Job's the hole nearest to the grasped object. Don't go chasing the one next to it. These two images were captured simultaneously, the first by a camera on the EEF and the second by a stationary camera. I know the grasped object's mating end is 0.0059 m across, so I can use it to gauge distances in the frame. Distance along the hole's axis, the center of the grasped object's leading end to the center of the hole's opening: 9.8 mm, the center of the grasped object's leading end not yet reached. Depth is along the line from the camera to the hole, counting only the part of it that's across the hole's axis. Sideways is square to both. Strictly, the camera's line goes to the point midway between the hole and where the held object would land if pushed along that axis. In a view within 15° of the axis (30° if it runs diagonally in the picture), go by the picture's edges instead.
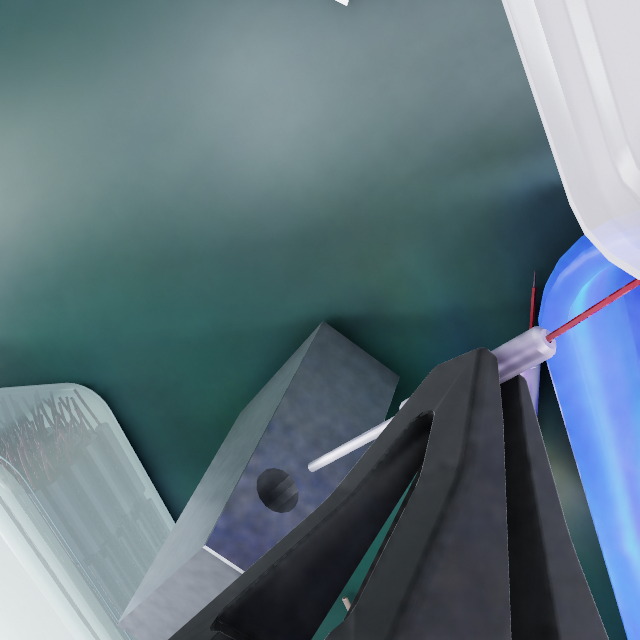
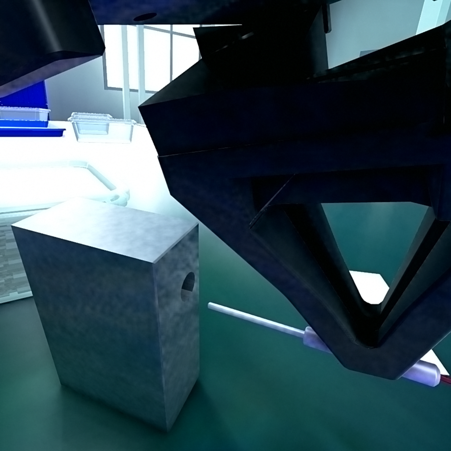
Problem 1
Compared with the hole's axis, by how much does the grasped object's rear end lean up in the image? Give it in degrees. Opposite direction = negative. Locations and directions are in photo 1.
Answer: -8
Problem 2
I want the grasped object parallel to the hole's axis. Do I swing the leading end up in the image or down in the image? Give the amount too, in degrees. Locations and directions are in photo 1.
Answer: down, 8 degrees
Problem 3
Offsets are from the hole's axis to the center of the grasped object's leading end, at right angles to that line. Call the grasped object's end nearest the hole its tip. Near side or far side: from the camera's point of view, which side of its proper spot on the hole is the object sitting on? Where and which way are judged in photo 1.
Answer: Far side
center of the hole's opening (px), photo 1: [277, 490]
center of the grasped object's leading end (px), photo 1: [310, 467]
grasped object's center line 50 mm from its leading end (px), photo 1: [455, 388]
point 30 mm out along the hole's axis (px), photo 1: [342, 433]
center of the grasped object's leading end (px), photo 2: [208, 304]
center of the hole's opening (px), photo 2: [188, 286]
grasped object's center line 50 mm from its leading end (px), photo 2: [349, 349]
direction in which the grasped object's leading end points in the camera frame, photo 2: [-0.89, -0.16, 0.44]
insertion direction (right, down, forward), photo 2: [-0.93, -0.19, 0.31]
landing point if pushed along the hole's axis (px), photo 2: [185, 298]
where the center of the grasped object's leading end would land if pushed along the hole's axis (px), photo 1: [291, 484]
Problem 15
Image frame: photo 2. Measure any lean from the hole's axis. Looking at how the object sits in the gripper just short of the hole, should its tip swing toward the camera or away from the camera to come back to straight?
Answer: Its tip should swing 8° toward the camera.
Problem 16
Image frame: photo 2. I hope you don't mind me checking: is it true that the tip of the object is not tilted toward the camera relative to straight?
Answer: Yes
